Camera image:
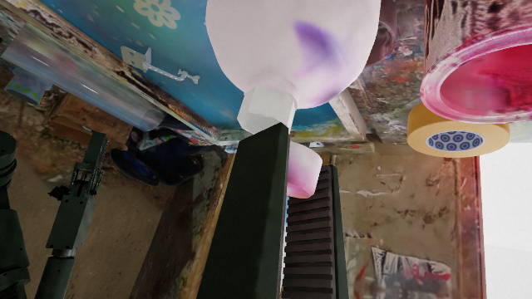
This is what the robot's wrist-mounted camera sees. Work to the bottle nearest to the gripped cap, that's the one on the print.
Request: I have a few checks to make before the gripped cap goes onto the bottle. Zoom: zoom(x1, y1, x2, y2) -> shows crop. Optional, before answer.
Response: zoom(210, 60, 400, 250)
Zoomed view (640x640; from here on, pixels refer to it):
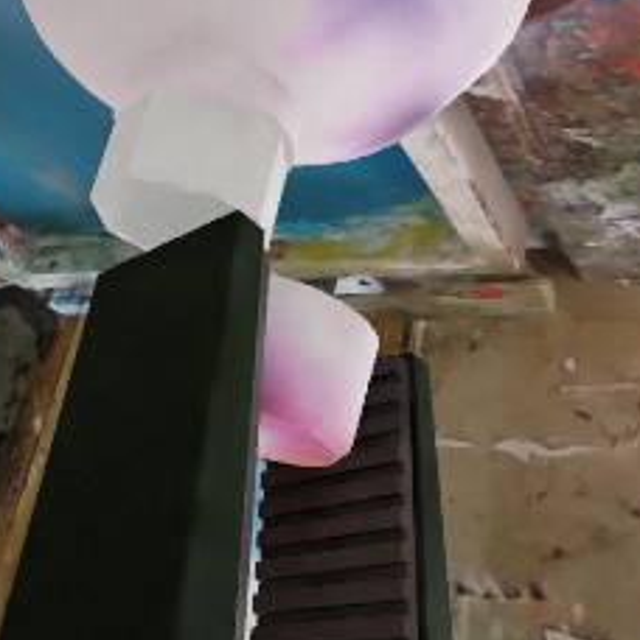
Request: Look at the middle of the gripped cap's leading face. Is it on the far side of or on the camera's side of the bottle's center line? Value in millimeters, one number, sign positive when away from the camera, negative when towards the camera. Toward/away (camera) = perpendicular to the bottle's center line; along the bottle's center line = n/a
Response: 11.0
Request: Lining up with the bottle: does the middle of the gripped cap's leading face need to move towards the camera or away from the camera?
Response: Towards
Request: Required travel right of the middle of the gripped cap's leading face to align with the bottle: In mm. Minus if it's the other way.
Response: -15.1
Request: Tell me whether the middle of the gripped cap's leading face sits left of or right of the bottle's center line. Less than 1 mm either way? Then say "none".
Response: Right
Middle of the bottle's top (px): [178, 226]
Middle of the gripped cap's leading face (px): [278, 318]
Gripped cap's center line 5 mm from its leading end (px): [267, 352]
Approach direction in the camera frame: [0.25, -0.90, 0.35]
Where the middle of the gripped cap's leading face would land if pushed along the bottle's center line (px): [285, 289]
